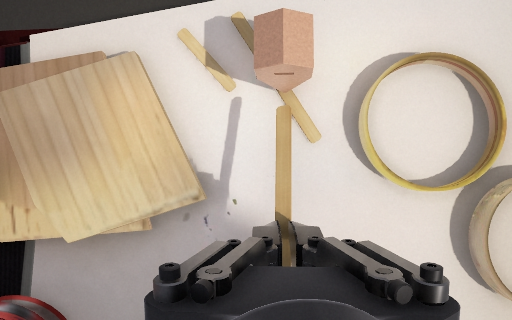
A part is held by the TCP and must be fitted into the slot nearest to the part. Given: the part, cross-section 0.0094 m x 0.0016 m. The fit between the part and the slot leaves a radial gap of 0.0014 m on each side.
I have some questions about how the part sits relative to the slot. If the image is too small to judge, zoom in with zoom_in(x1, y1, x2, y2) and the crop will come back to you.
zoom_in(230, 60, 340, 170)
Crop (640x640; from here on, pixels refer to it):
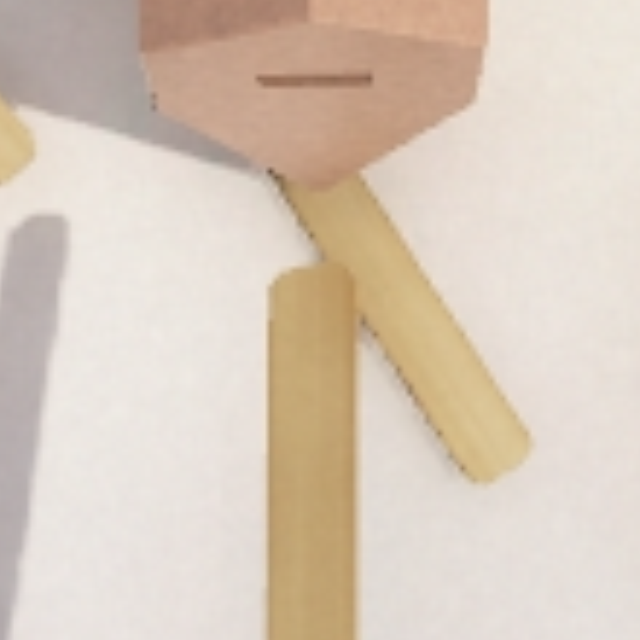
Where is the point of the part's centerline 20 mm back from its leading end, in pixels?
[312, 448]
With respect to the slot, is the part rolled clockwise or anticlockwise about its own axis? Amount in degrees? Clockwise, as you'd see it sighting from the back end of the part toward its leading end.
Hard to tell from this view: probably between 9.0 degrees anticlockwise and 40.0 degrees anticlockwise. A closer look or another angle would help.
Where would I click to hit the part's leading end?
[313, 267]
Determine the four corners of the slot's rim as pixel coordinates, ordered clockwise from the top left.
[255, 75], [372, 72], [371, 84], [257, 87]
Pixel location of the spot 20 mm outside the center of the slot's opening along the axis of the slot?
[315, 267]
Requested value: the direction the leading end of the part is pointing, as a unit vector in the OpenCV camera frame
[0.02, -0.97, 0.26]
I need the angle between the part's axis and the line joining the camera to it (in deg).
67.5
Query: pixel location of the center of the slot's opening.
[314, 80]
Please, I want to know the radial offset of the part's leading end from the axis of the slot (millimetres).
0.2
